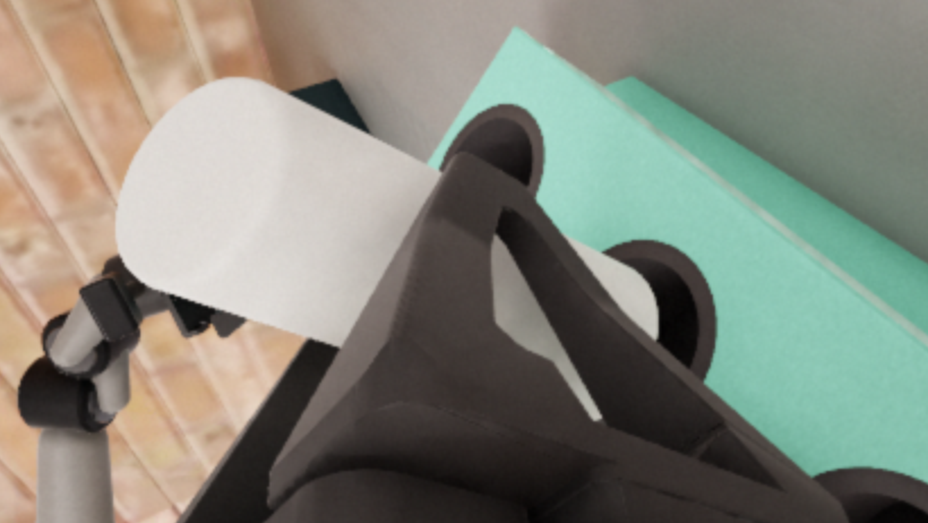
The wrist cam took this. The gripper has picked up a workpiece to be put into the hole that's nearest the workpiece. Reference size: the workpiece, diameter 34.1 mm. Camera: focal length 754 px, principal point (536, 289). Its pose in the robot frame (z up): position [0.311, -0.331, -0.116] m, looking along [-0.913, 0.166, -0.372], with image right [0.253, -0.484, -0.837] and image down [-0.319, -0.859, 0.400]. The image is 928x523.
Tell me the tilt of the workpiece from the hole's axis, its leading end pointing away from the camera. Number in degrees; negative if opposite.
-11
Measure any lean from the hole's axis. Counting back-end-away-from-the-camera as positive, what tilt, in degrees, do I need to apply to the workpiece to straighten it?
-11 degrees
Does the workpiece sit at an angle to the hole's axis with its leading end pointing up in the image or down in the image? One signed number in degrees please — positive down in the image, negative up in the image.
5
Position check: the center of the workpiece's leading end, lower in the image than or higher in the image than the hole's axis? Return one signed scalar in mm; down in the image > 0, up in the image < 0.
3.4
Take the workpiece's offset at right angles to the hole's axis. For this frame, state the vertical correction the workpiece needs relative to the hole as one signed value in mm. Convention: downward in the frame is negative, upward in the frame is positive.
+3.4 mm
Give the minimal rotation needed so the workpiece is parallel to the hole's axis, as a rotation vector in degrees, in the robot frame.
[8, 5, -8]
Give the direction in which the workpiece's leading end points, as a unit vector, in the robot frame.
[-0.43, -0.56, -0.71]
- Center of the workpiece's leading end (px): (599, 343)
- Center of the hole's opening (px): (627, 335)
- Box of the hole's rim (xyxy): [565, 257, 698, 416]
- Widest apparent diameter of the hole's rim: 161 px
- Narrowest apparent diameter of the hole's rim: 130 px
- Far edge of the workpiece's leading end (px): (551, 330)
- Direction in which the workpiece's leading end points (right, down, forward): [0.76, 0.33, 0.57]
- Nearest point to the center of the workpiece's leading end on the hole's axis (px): (602, 327)
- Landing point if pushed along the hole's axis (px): (623, 350)
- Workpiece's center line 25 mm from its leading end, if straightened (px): (518, 321)
